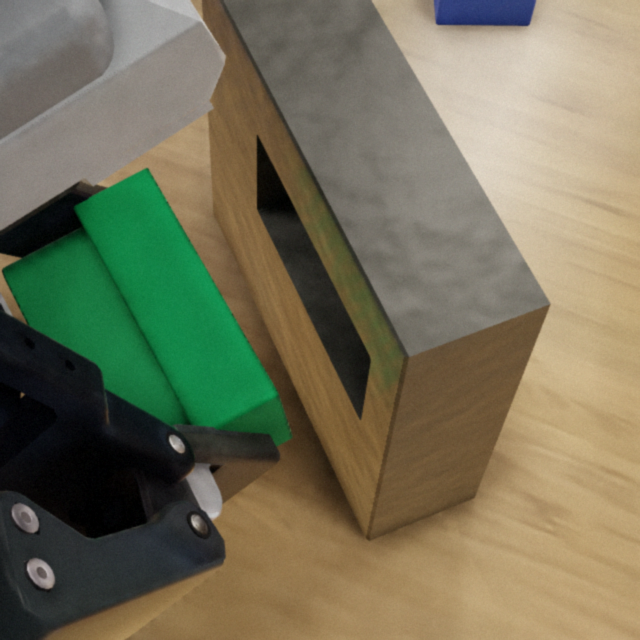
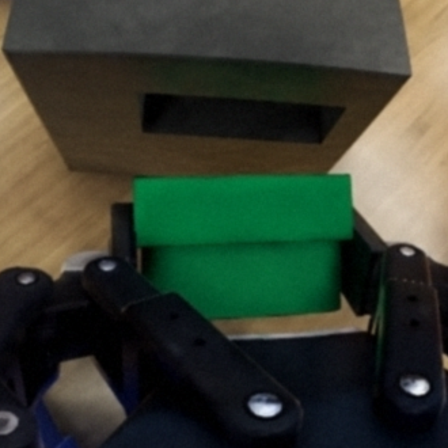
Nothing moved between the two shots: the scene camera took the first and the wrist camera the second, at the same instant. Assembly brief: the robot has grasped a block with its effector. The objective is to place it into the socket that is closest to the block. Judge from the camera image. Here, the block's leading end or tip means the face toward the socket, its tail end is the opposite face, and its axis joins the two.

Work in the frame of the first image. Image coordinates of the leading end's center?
(220, 303)

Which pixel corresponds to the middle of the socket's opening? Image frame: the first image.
(308, 277)

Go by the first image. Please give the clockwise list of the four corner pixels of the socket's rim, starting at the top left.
(256, 132), (371, 358), (360, 422), (256, 209)

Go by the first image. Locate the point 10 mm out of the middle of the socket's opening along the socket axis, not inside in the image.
(268, 291)

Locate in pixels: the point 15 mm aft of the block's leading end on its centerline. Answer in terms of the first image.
(162, 334)

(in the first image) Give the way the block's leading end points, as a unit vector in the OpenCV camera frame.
[0.87, -0.48, 0.12]

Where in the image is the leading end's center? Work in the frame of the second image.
(237, 182)

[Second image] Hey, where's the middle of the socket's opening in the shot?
(238, 120)

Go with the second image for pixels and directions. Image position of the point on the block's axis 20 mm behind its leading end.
(239, 248)

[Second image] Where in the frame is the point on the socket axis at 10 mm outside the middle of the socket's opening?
(237, 149)

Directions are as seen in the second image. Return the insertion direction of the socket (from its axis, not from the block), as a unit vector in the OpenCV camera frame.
[0.08, -0.95, 0.29]

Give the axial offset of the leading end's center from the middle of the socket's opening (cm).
2.17

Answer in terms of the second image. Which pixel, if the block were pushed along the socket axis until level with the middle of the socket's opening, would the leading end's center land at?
(238, 117)

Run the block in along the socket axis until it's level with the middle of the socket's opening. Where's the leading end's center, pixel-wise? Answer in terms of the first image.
(308, 272)

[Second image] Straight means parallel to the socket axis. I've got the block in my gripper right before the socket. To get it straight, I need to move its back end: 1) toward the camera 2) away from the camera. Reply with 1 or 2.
1

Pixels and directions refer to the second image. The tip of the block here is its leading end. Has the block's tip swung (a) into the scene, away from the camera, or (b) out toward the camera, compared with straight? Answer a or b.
b

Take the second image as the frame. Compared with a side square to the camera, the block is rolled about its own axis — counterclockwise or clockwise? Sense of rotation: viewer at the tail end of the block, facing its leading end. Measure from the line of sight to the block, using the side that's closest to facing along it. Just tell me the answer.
Clockwise

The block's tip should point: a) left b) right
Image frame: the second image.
b

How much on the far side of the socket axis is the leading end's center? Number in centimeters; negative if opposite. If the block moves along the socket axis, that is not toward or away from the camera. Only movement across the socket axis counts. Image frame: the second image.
-0.20

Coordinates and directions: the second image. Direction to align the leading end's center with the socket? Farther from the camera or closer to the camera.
Farther

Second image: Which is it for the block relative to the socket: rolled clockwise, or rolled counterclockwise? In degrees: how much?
3° clockwise

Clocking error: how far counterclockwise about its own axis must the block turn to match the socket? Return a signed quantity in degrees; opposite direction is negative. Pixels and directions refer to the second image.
3

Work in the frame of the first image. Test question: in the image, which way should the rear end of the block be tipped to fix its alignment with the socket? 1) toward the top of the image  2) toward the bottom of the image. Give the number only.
1

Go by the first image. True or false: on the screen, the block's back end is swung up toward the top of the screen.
False
